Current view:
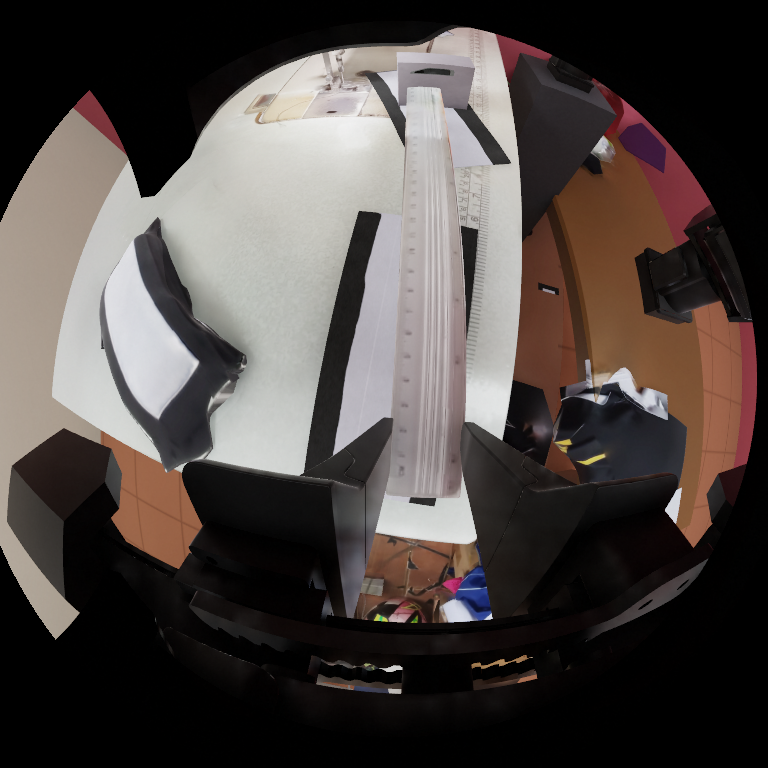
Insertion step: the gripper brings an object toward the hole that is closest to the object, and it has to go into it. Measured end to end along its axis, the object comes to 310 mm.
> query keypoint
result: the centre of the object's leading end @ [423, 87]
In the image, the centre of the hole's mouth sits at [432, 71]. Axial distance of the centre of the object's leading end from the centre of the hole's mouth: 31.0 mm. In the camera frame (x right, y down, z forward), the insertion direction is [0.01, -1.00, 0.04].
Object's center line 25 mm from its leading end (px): [424, 97]
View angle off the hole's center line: 26°
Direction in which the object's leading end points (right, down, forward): [0.06, -0.99, 0.15]
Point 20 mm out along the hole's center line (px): [434, 79]
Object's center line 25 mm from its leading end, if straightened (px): [425, 99]
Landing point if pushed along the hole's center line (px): [421, 74]
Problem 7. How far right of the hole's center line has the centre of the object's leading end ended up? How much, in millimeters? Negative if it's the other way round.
-11.2
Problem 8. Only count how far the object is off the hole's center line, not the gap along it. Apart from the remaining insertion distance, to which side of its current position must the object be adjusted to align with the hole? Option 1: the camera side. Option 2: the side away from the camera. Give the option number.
1
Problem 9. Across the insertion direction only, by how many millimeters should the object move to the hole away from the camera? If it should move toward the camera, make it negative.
-3.1 mm
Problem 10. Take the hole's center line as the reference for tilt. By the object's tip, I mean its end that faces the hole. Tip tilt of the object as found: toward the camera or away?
As found, the tip is tilted 7° away from the camera.
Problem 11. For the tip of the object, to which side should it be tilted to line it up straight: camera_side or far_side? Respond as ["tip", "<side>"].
["tip", "camera_side"]
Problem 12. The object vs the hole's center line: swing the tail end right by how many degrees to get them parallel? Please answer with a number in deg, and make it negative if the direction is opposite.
1
